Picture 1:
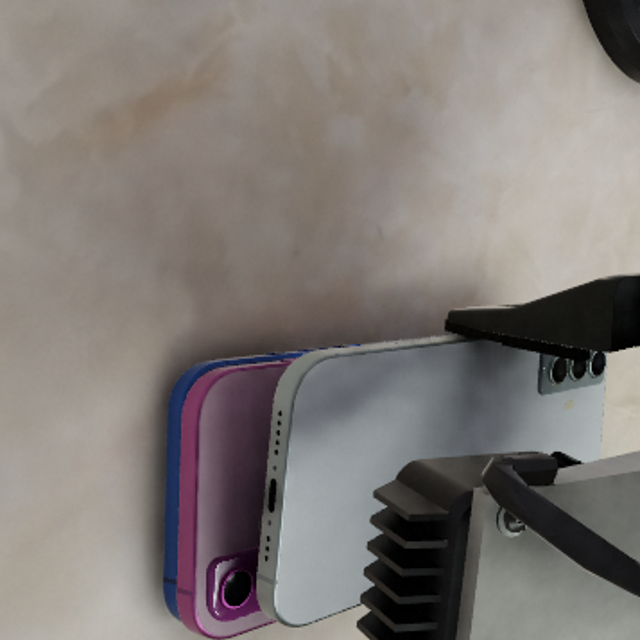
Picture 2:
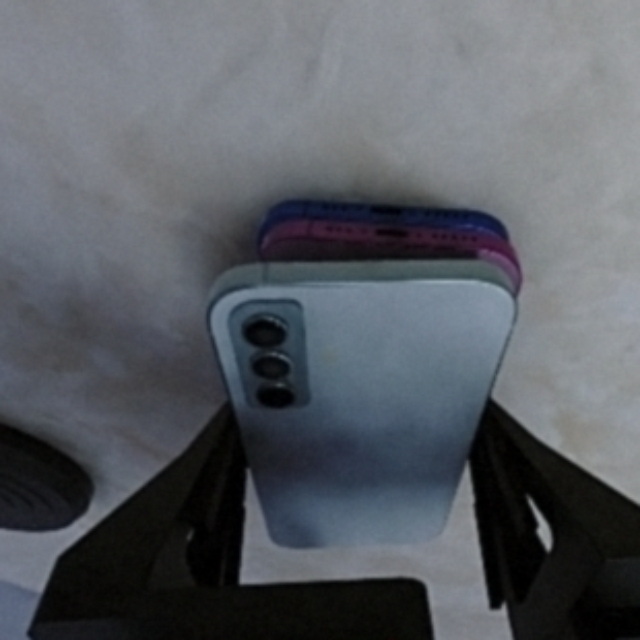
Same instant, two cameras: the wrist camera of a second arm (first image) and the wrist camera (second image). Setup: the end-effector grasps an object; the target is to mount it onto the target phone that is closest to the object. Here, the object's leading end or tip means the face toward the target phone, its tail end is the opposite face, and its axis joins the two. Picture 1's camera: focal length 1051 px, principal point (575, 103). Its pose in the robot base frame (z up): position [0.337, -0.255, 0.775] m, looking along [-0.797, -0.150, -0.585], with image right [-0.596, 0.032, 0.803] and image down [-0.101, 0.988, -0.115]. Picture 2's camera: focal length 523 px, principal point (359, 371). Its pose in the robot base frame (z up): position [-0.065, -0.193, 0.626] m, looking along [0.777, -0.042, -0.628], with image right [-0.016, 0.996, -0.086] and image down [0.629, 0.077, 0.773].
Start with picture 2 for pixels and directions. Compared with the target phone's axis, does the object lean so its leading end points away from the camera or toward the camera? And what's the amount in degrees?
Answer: away, 1°

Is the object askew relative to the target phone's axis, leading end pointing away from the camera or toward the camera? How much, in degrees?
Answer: away, 1°

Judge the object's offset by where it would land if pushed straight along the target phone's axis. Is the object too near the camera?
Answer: Yes

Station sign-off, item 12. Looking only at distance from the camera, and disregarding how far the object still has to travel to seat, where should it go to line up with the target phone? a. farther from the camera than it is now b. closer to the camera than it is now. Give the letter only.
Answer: a

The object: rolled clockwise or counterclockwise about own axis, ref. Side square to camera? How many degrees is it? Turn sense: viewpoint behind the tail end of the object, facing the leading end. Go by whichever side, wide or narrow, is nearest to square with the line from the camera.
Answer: clockwise, 3°

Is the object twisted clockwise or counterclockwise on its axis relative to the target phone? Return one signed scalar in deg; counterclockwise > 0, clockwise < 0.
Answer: 0

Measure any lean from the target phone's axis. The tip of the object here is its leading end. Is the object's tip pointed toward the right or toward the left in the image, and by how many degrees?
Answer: Toward the left, 8°
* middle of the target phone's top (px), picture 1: (397, 463)
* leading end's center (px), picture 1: (453, 446)
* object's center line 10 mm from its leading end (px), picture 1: (477, 453)
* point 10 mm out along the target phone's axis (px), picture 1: (419, 466)
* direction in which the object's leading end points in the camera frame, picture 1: [-0.81, -0.02, 0.59]
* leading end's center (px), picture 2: (358, 439)
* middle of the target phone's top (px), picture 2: (377, 410)
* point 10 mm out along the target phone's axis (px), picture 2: (375, 434)
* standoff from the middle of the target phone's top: 17.4 mm
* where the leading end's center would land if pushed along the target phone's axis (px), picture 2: (362, 396)
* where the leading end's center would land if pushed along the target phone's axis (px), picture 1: (414, 442)
